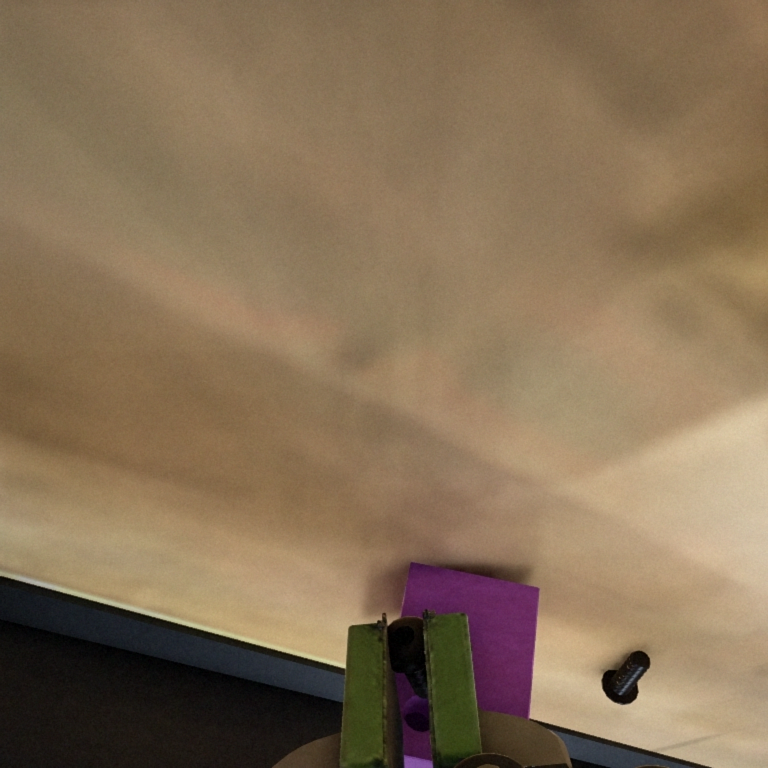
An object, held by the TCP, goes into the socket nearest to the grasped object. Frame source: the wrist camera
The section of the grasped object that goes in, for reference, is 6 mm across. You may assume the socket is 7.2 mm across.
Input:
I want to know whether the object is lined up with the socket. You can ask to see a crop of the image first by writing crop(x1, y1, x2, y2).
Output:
crop(400, 588, 580, 768)
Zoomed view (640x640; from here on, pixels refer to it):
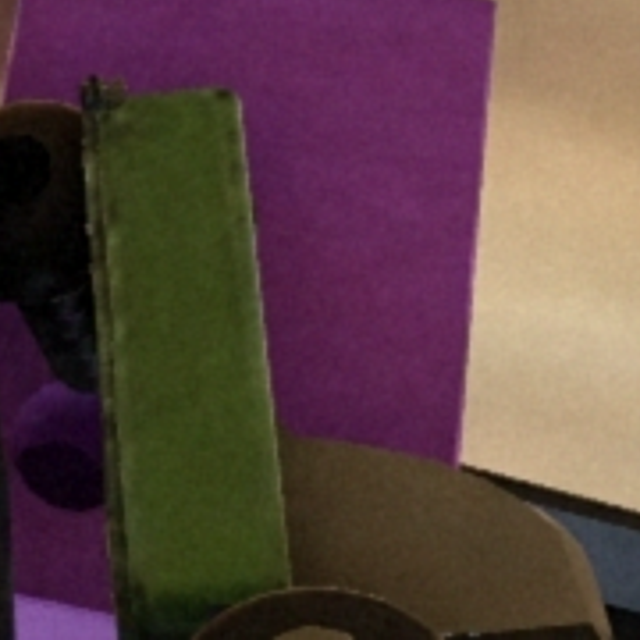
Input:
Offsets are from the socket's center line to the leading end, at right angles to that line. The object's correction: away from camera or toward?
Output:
Toward the camera.
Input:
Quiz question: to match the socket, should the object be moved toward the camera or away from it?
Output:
Toward it
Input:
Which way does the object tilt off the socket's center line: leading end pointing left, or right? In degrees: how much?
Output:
Right, 21 degrees
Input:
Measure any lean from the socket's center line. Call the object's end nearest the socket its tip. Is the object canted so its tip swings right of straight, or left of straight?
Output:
Right
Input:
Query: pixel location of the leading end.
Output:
[102, 349]
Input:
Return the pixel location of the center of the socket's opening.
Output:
[75, 444]
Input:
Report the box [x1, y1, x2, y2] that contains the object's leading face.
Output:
[49, 297, 155, 403]
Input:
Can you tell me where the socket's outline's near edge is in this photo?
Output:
[54, 507]
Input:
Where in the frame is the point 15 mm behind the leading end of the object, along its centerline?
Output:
[34, 214]
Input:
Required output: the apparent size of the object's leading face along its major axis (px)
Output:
111 px
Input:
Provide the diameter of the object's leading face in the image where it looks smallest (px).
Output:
100 px
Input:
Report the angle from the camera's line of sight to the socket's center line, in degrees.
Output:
18 degrees
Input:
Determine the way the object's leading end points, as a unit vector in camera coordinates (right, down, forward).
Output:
[0.26, 0.69, 0.67]
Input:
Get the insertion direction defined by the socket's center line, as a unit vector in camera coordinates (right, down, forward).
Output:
[-0.07, 0.61, 0.79]
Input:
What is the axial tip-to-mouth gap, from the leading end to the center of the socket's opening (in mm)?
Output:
8.8 mm
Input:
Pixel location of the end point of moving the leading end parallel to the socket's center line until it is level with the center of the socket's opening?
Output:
[85, 401]
